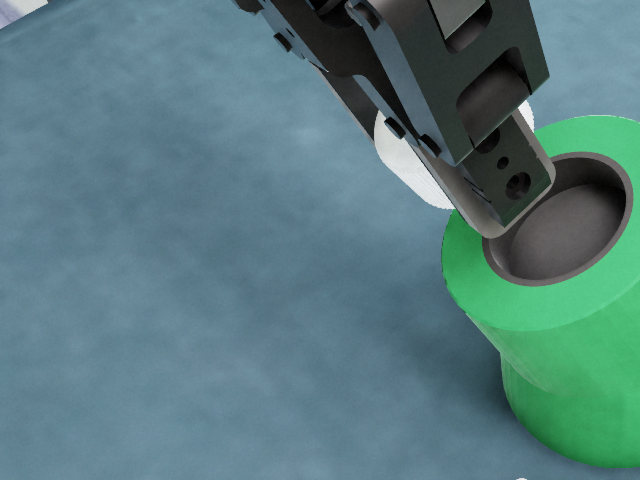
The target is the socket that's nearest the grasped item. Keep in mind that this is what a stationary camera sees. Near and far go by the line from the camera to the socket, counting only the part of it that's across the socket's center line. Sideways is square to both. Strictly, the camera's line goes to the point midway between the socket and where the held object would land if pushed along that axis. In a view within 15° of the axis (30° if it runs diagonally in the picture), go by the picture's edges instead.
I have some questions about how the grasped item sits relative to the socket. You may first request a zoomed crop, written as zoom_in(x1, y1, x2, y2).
zoom_in(290, 20, 640, 370)
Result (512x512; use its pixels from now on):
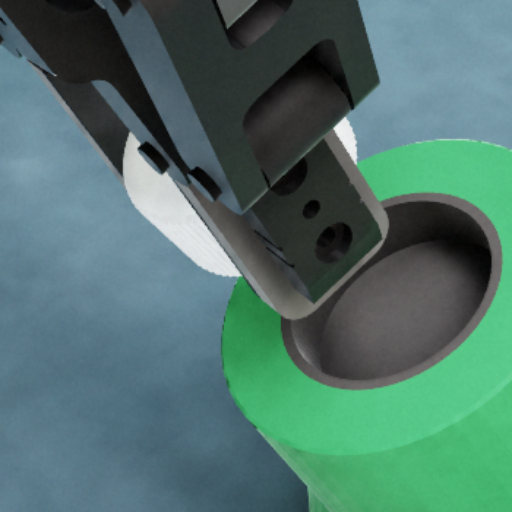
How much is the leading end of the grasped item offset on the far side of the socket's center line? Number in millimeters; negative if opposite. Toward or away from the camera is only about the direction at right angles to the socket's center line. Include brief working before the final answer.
Leading end at (266, 186), socket at (388, 288)
Gap along the axis ≈ 21.9 mm
Pushed straight in, it lands at (327, 266)
Its miss has a component of 53.8 px farther from the camera
Scale that way ≈ 4.32 px/mm
Offset = 53.8 / 4.32 = 12.5 mm
Answer: 12.5
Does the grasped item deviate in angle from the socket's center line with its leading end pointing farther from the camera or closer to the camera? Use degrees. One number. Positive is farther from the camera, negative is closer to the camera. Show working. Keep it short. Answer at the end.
If it were straight, the grasped item would be seen about 49° from end-on
It's seen about 47° from end-on
Its back end leans 49 - 47 = 2° closer to the camera, so its leading end points farther from the camera
Answer: 2
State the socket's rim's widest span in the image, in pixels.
220 px
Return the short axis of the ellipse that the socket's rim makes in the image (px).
155 px
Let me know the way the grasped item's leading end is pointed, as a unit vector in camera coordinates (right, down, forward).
[0.60, 0.46, 0.65]
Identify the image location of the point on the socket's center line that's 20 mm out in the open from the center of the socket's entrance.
(333, 214)
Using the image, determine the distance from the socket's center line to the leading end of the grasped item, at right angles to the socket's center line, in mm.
13.7 mm
